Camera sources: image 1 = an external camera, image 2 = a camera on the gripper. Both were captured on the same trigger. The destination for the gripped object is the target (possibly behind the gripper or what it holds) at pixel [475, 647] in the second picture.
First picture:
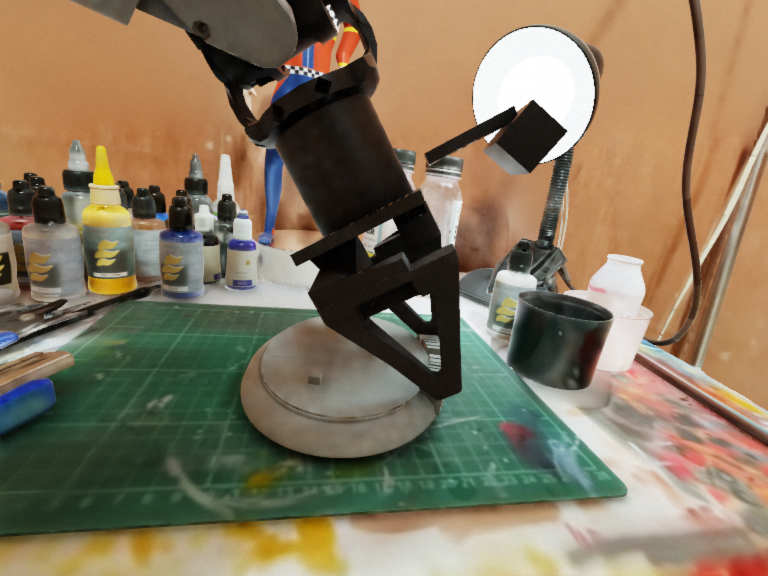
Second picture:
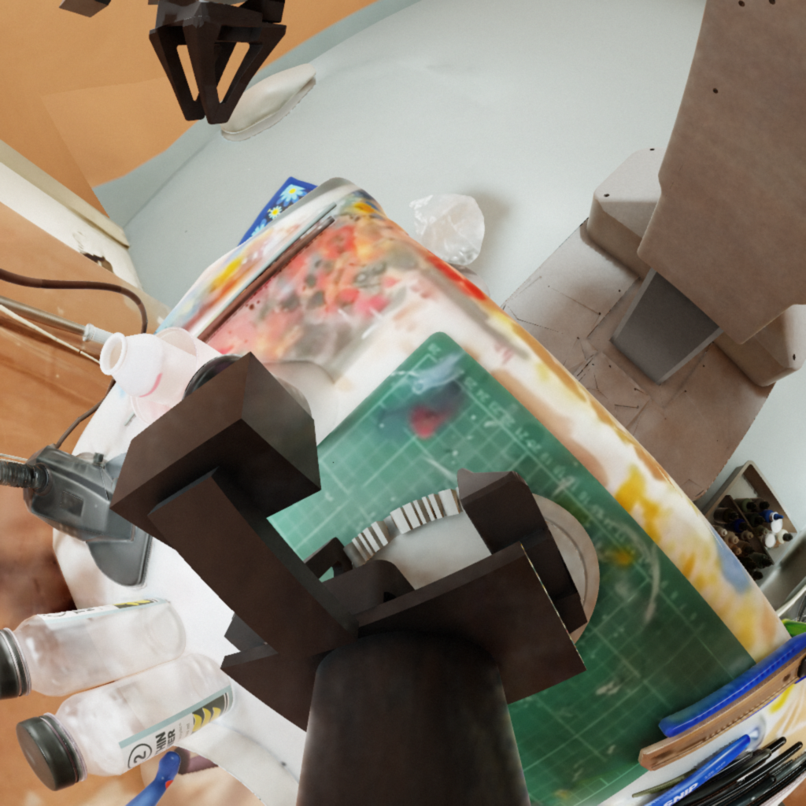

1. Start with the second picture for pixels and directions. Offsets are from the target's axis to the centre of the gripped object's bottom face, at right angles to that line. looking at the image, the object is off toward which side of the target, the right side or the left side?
the left side
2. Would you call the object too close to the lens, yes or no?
Yes
